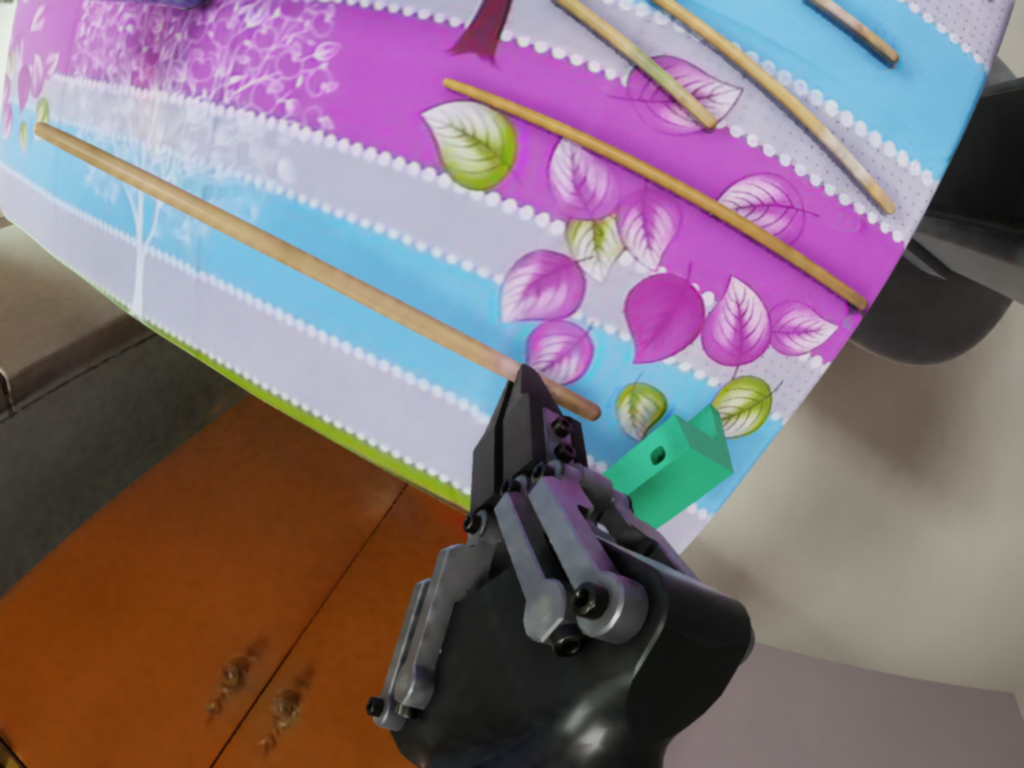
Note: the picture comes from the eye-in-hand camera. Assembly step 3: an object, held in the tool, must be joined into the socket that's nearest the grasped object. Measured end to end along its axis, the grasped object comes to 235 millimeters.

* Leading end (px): (598, 415)
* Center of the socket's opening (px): (657, 455)
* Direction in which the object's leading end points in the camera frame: [0.80, 0.41, 0.44]
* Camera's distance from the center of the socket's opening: 21.3 cm
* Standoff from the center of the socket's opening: 30.8 mm
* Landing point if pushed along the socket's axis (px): (647, 441)
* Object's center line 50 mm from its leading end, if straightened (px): (496, 360)

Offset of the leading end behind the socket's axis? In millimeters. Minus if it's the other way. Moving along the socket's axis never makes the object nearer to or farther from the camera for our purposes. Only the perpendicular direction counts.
9.7

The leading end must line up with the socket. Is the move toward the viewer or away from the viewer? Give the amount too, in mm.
Toward, 9.7 mm

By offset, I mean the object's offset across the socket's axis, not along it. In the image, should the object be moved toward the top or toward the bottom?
Bottom

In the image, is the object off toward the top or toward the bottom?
Top

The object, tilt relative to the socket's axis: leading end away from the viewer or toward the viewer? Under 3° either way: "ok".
ok

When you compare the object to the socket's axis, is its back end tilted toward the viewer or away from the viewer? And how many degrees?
Away, 1°
